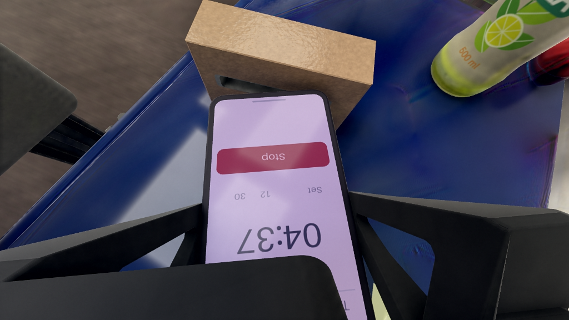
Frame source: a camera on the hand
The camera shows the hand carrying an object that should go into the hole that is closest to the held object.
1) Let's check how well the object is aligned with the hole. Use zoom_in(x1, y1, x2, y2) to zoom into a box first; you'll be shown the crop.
zoom_in(100, 50, 370, 320)
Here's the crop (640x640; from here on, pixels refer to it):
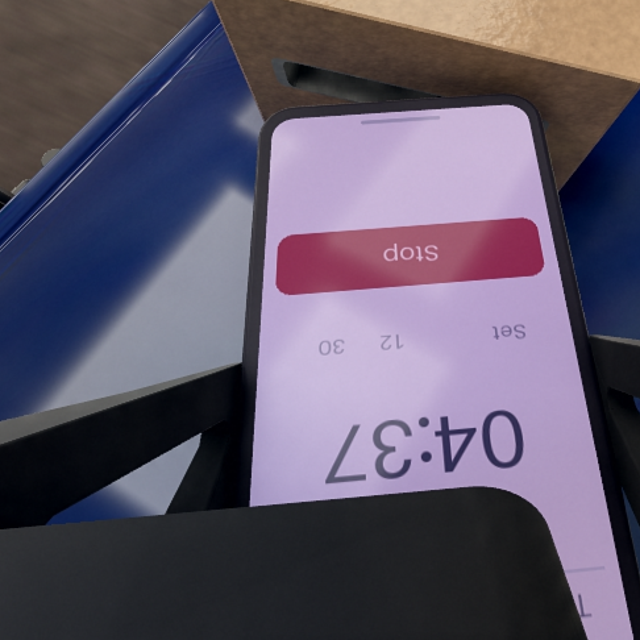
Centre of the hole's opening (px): [410, 102]
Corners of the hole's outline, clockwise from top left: [281, 59], [539, 119], [528, 140], [289, 85]
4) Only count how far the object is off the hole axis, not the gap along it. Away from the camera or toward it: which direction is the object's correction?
Away from the camera.
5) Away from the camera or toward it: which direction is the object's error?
Toward the camera.
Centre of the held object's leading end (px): [400, 107]
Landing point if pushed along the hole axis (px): [409, 72]
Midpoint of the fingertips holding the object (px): [419, 374]
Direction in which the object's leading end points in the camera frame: [-0.09, -0.91, 0.40]
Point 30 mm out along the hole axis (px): [390, 183]
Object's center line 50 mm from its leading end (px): [411, 265]
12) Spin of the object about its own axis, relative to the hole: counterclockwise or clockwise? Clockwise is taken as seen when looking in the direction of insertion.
Counterclockwise
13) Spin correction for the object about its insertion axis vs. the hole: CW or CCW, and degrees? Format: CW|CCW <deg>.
CW 6
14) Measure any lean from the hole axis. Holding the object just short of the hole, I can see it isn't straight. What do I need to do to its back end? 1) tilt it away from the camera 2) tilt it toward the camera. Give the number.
1
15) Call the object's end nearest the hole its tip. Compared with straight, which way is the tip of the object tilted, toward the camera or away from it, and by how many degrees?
Away from the camera, 9°
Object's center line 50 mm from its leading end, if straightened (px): [358, 269]
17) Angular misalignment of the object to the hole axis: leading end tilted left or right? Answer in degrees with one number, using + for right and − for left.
-14
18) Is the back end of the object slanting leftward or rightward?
It slants rightward.
